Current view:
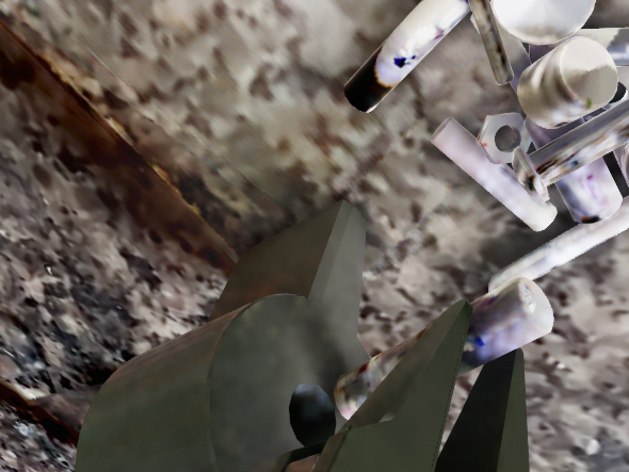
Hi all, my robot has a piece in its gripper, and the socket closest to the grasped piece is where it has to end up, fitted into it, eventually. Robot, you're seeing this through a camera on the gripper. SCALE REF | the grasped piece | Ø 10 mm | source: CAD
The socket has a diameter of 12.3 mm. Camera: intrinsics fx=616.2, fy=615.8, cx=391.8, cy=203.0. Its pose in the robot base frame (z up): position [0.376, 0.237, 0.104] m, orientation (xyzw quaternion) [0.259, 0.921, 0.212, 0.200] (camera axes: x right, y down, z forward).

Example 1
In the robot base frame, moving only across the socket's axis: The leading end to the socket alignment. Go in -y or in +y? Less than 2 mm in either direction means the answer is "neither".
-y
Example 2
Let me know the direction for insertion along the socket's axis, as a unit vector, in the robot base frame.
[1.00, 0.00, 0.00]
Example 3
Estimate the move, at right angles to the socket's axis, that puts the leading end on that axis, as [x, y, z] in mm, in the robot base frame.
[0.0, -5.3, 8.2]
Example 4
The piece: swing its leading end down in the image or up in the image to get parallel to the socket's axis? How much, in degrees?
Up, 7°
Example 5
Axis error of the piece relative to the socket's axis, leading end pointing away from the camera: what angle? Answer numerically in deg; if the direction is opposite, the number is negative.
6
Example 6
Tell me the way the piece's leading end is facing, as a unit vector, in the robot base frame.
[0.99, 0.16, 0.00]
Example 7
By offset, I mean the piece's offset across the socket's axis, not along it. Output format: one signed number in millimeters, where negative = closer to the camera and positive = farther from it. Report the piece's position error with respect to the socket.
9.7
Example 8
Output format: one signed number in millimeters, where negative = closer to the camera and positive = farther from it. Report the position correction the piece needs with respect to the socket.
-9.7
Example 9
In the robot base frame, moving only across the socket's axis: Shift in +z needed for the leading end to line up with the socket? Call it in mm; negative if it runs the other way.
8.2
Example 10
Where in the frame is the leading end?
x=351, y=399
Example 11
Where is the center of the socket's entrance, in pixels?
x=313, y=416
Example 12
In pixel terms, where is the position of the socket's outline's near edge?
x=290, y=423
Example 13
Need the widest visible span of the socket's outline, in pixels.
70 px
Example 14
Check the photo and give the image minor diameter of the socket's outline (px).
45 px
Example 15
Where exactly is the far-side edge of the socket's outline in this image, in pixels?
x=334, y=409
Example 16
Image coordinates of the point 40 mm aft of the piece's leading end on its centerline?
x=512, y=315
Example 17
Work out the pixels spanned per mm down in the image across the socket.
5.7
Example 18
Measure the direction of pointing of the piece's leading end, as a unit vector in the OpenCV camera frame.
[-0.69, 0.51, 0.52]
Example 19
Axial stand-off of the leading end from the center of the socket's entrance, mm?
1.6 mm
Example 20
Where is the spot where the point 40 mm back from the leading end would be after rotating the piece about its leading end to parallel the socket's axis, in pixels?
x=534, y=341
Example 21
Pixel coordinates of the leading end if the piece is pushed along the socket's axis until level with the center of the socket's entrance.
x=344, y=401
